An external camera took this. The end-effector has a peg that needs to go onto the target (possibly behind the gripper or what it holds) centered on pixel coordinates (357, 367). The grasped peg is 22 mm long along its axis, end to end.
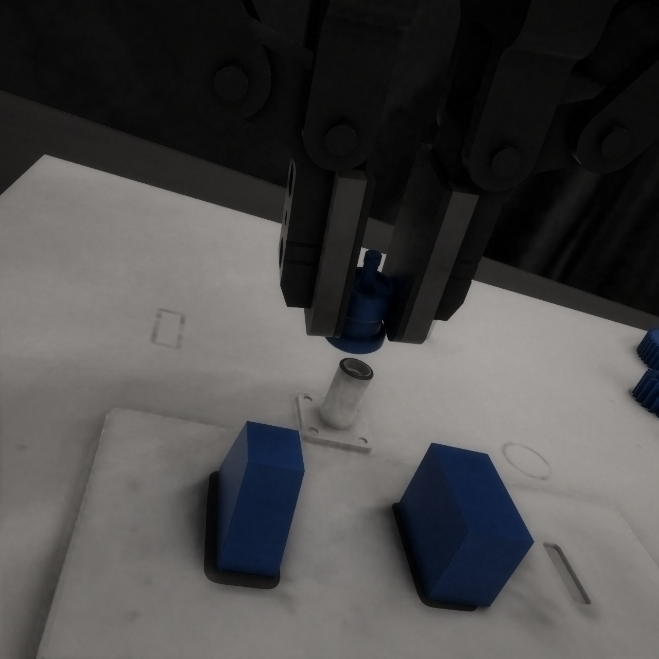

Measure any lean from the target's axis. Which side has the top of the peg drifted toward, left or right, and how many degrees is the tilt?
Left, 7°

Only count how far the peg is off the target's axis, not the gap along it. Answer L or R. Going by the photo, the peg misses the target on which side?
L

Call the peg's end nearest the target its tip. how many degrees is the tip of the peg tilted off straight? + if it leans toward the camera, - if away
-11°

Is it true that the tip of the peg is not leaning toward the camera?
Yes

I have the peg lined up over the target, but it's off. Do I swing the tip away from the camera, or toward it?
Toward the camera.

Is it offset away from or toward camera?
Away

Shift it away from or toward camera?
Toward

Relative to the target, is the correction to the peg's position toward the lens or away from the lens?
Toward the lens
